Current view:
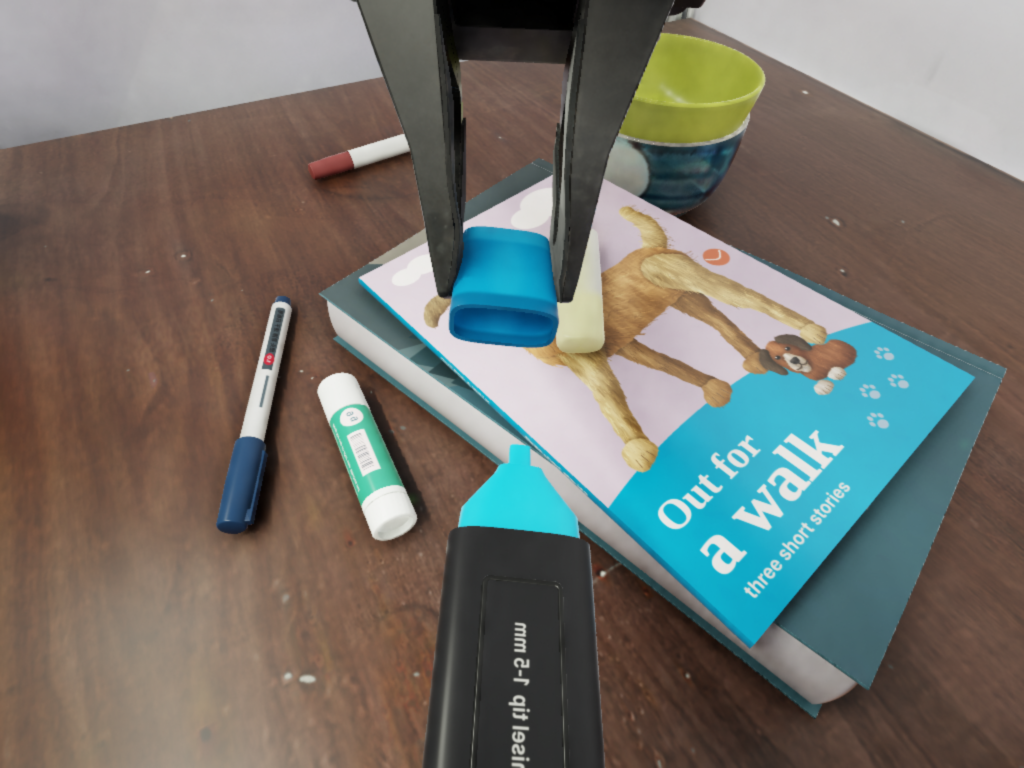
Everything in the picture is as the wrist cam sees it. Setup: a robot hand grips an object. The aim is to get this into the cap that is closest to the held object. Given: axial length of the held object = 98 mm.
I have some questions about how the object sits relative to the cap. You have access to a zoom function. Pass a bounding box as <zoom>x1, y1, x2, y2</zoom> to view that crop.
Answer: <zoom>330, 220, 710, 600</zoom>
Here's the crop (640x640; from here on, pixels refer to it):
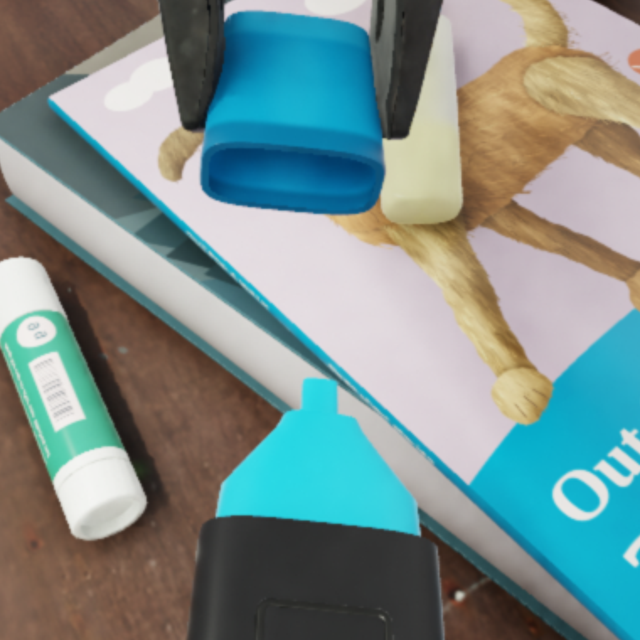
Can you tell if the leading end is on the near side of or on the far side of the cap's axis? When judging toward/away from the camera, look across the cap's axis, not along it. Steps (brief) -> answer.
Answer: Leading end at [319, 379], cap at [292, 180]
Gap along the axis ≈ 29.4 mm
Pushed straight in, it lands at [319, 215]
Its miss has a component of 35.4 px to the far side
Scale that way ≈ 4.61 px/mm
Offset = 35.4 / 4.61 = 7.7 mm
Answer: Far side
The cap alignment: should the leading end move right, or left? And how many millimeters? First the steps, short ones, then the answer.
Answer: Leading end at [319, 379], cap at [292, 180]
Gap along the axis ≈ 29.4 mm
Pushed straight in, it lands at [319, 215]
Its miss has a component of 28.0 px right
Scale that way ≈ 6.69 px/mm
Offset = 28.0 / 6.69 = 4.2 mm
Answer: Left, 4.2 mm
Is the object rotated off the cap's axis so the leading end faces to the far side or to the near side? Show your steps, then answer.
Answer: If it were straight, the object would be seen about 58° from end-on
It's seen about 51° from end-on
Its rear end leans 58 - 51 = 7° to the near side, so its leading end points to the far side
Answer: Far side
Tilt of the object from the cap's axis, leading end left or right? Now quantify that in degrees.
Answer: Right, 1°
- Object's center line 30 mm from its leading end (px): [315, 590]
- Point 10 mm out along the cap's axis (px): [290, 231]
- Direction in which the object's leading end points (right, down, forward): [0.03, -0.70, 0.71]
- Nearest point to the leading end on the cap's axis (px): [288, 346]
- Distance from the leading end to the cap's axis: 8.7 mm
